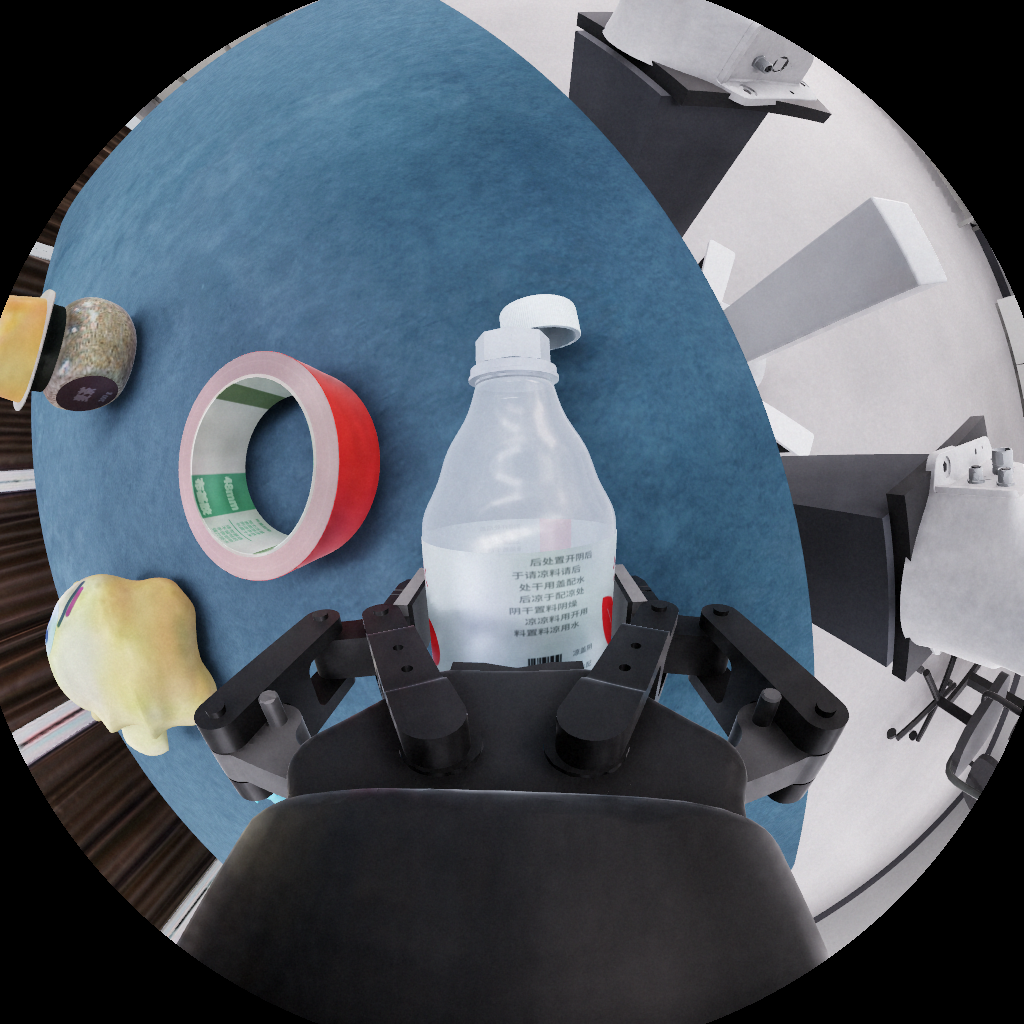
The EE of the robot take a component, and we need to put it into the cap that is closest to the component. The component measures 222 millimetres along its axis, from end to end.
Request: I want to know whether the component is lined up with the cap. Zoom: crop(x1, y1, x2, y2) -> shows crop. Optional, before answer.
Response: crop(380, 230, 690, 540)
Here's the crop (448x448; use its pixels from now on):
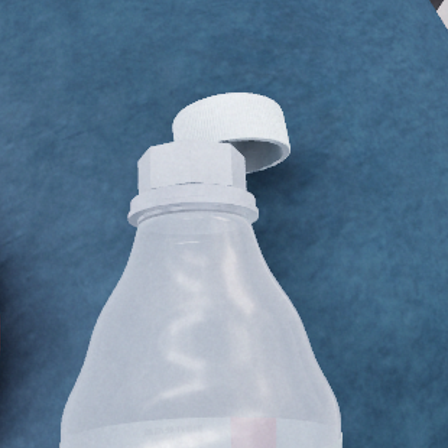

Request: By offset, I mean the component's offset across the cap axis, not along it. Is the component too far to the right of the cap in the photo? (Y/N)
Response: N

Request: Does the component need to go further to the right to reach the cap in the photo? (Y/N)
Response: Y

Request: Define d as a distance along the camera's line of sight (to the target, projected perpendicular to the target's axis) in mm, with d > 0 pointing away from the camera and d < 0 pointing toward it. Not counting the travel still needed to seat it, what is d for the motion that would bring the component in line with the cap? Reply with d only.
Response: 15.7

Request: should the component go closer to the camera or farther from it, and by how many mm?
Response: farther from the camera, 15.7 mm

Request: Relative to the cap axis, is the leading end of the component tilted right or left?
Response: Right
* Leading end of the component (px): (191, 158)
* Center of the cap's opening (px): (234, 159)
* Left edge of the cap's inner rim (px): (184, 166)
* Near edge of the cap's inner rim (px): (233, 141)
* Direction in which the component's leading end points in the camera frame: [-0.03, -0.99, -0.11]
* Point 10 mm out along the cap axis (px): (239, 192)
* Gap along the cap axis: 3.6 mm
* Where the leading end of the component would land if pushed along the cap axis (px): (189, 145)
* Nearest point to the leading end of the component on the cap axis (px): (236, 170)
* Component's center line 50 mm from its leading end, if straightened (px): (218, 354)
